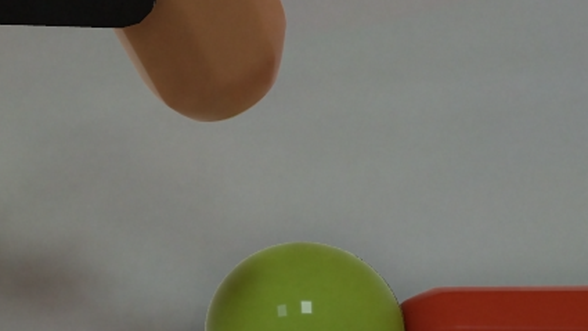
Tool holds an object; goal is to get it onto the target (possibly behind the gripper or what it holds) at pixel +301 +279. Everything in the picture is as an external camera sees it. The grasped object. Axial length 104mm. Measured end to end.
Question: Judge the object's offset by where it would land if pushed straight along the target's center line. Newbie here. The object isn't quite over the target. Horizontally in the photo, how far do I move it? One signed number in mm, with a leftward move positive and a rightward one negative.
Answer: -2 mm
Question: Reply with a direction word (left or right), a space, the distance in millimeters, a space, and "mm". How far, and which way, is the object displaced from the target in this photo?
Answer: left 2 mm
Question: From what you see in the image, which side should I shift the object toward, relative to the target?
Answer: The right
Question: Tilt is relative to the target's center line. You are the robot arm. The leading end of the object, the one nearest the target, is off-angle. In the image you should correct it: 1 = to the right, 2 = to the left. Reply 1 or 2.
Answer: 2
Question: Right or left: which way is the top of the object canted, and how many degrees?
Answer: Left, 17 degrees
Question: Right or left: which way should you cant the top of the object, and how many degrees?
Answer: Right, 17 degrees
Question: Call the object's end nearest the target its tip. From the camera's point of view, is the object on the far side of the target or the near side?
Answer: The far side
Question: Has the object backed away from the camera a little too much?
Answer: Yes
